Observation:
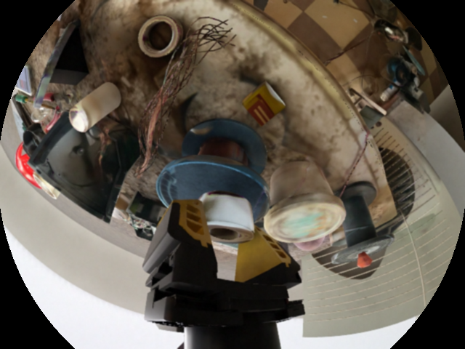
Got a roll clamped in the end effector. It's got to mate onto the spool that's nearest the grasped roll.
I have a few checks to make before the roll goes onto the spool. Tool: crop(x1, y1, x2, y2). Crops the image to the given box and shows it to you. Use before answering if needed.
crop(110, 70, 370, 330)
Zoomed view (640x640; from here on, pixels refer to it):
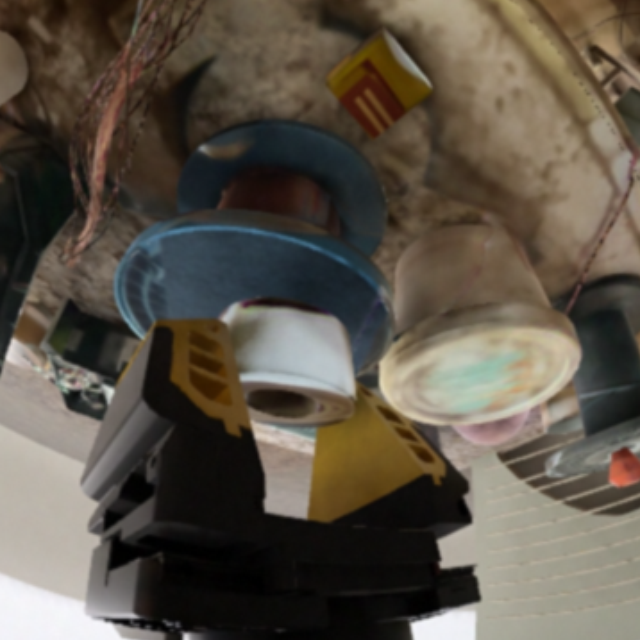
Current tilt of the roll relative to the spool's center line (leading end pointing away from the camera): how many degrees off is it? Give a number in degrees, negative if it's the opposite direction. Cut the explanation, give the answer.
0
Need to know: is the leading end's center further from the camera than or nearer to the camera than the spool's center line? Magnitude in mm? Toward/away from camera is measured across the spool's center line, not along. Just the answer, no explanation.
21.8 mm nearer
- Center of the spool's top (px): [250, 327]
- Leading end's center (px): [282, 336]
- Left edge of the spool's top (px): [122, 300]
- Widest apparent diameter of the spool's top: 273 px
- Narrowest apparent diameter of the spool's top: 150 px
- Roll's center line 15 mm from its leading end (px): [277, 370]
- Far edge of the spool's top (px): [244, 382]
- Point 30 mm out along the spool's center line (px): [238, 386]
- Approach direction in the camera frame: [0.10, -0.73, 0.68]
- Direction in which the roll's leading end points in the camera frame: [0.11, -0.73, 0.68]
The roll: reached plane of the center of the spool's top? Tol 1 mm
No
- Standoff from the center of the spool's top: 14.6 mm
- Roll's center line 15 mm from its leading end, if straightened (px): [277, 370]
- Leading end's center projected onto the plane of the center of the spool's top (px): [287, 306]
